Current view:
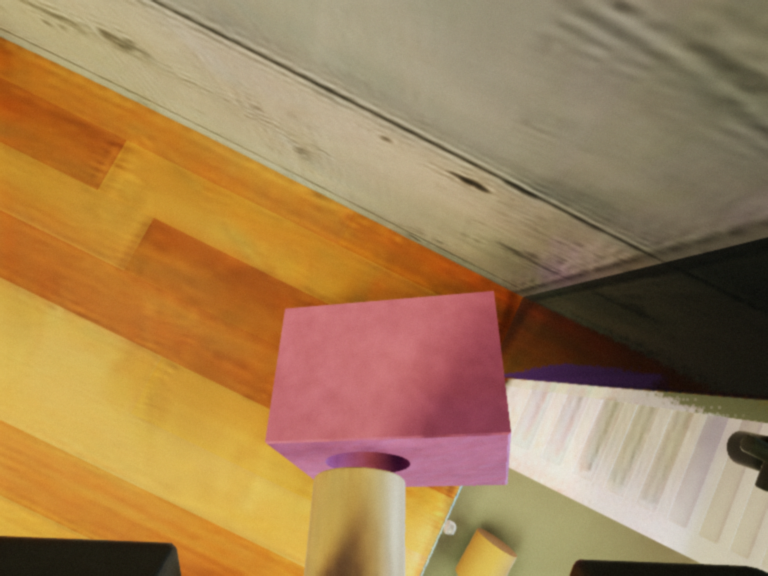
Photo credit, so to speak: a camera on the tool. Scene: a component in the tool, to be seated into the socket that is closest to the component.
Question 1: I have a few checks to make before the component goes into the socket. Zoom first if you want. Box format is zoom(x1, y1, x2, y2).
zoom(250, 316, 510, 576)
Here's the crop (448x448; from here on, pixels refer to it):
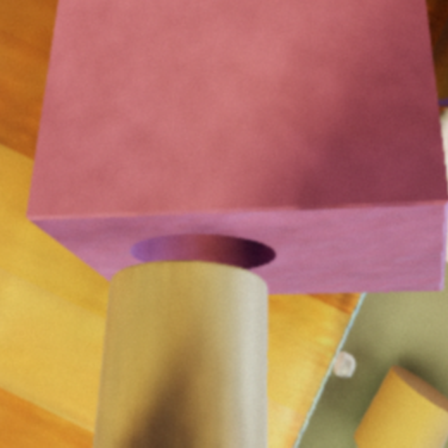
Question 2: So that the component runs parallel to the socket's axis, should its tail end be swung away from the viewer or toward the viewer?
away
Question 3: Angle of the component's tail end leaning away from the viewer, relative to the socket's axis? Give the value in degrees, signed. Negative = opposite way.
-2.9
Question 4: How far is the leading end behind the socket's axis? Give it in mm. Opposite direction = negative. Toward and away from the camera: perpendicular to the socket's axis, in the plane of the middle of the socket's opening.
-18
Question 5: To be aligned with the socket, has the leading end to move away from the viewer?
yes
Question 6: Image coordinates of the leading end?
(189, 282)
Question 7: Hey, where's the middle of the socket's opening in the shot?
(203, 254)
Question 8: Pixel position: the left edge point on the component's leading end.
(110, 279)
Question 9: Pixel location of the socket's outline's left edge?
(129, 251)
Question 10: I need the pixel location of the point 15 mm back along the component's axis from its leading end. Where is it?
(184, 371)
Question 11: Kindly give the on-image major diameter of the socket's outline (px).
146 px
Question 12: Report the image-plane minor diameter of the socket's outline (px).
38 px
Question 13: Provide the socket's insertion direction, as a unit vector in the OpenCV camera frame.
[0.02, -0.83, 0.55]
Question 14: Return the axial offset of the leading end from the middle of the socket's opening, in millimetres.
10 mm
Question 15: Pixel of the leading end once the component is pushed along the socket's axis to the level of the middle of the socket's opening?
(191, 229)
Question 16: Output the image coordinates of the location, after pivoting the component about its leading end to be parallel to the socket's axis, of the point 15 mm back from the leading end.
(185, 372)
